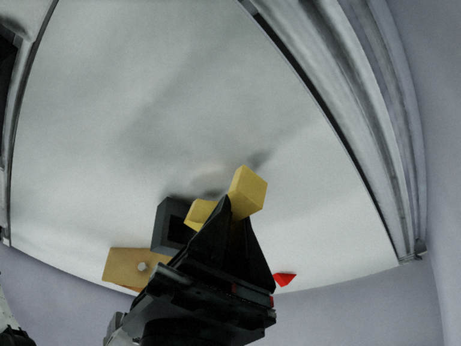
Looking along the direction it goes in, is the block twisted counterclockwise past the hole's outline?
No.

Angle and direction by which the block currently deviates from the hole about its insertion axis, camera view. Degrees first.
17° clockwise

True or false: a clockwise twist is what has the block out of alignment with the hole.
True

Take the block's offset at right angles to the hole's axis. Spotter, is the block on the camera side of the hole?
No

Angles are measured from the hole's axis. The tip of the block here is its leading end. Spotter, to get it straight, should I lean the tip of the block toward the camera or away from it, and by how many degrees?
Toward the camera, 2°

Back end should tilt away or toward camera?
away

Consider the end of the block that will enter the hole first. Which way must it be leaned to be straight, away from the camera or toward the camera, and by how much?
Toward the camera, 2°
